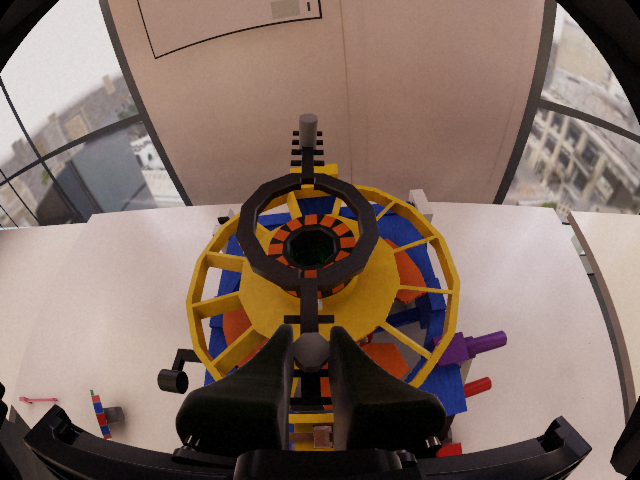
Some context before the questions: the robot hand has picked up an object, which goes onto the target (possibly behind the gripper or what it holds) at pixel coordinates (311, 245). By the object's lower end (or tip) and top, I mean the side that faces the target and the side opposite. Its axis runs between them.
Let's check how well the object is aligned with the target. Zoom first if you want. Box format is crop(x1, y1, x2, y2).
crop(120, 70, 510, 460)
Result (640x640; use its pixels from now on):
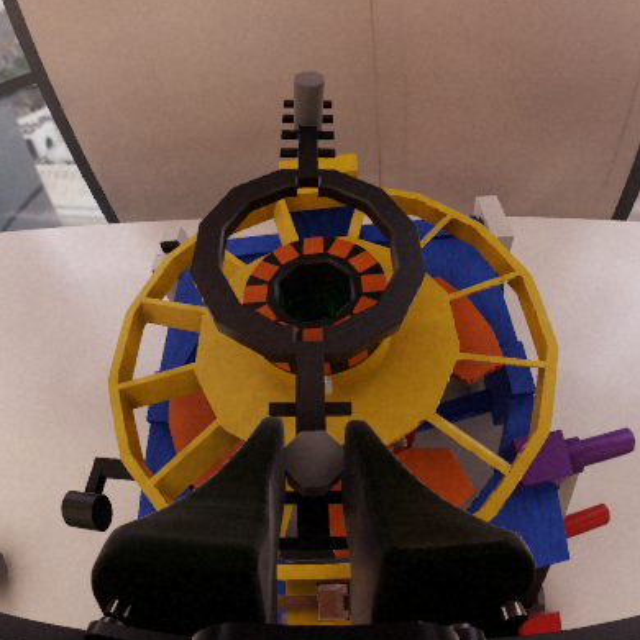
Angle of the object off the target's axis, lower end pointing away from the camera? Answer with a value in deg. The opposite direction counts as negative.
8
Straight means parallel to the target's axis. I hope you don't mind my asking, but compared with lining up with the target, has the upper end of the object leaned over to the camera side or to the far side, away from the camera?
Camera side
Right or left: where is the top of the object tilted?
right
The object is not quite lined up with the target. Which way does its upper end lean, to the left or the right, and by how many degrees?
To the right, 8°
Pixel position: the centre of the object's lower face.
(308, 259)
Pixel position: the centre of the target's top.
(313, 288)
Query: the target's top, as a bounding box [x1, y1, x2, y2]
[242, 236, 387, 351]
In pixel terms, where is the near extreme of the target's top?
(326, 350)
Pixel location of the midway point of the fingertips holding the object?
(312, 446)
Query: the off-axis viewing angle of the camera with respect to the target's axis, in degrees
40
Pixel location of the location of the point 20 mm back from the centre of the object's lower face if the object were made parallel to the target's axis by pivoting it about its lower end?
(300, 220)
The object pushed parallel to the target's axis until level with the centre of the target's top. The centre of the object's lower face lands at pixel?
(314, 288)
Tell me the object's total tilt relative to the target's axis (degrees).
11
